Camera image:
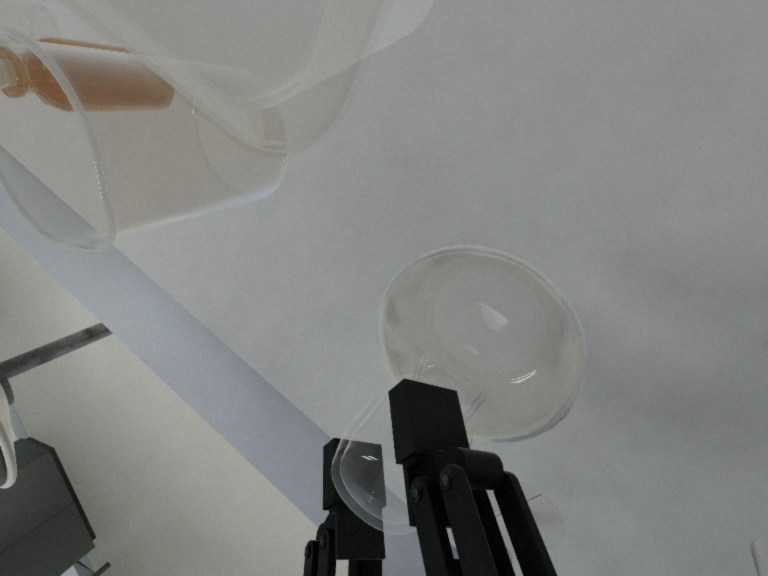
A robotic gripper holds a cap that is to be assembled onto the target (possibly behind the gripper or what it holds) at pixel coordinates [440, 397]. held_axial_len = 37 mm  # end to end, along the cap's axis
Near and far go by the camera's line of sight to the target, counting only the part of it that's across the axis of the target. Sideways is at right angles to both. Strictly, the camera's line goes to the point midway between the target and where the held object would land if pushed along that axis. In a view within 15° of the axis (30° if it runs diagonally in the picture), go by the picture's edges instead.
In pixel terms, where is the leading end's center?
(425, 416)
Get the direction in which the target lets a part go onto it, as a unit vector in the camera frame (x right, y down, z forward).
[0.46, -0.34, 0.82]
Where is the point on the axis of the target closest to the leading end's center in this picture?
(430, 414)
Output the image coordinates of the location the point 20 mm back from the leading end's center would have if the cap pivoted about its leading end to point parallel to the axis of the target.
(399, 456)
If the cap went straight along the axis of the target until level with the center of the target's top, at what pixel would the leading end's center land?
(436, 399)
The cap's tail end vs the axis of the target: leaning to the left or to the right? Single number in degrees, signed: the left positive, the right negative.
1
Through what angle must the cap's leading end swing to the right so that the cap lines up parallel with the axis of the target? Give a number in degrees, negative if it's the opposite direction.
-1
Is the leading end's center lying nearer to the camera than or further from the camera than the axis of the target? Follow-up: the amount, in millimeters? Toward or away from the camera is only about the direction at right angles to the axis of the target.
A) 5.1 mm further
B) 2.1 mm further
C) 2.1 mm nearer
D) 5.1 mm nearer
B
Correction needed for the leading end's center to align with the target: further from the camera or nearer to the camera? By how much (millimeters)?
2.1 mm nearer
